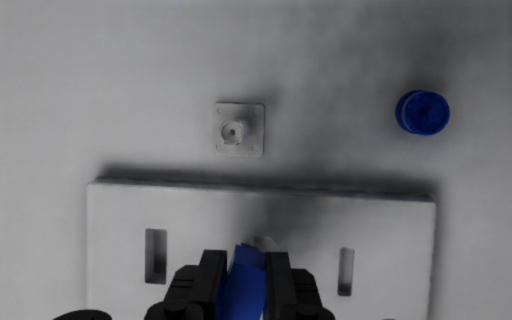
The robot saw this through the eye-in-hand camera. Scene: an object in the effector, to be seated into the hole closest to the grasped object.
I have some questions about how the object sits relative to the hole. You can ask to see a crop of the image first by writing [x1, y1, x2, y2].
[190, 210, 300, 320]
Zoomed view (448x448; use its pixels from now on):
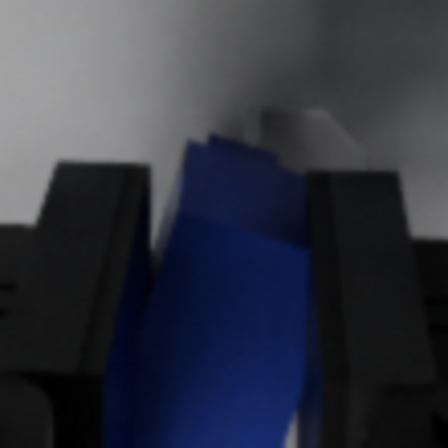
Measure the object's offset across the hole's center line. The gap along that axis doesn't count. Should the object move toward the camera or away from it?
toward
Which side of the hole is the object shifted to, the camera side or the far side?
The far side, 3.0 mm.
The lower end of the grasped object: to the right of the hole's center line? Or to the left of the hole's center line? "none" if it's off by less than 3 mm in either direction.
Left
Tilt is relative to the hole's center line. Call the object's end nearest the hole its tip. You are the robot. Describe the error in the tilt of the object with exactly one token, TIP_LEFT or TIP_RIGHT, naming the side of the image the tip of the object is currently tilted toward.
TIP_LEFT
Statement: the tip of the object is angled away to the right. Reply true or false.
false
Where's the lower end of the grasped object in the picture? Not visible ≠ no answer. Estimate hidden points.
(226, 239)
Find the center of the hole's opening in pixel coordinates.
(303, 218)
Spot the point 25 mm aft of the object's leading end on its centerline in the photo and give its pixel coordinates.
(217, 365)
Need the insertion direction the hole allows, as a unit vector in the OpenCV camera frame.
[0.11, -0.13, 0.99]
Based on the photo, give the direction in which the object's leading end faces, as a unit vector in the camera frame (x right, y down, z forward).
[0.01, -0.14, 0.99]
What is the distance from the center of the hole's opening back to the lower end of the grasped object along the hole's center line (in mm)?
2.2 mm
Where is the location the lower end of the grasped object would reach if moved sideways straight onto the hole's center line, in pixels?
(300, 227)
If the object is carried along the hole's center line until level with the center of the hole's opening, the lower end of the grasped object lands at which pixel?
(229, 230)
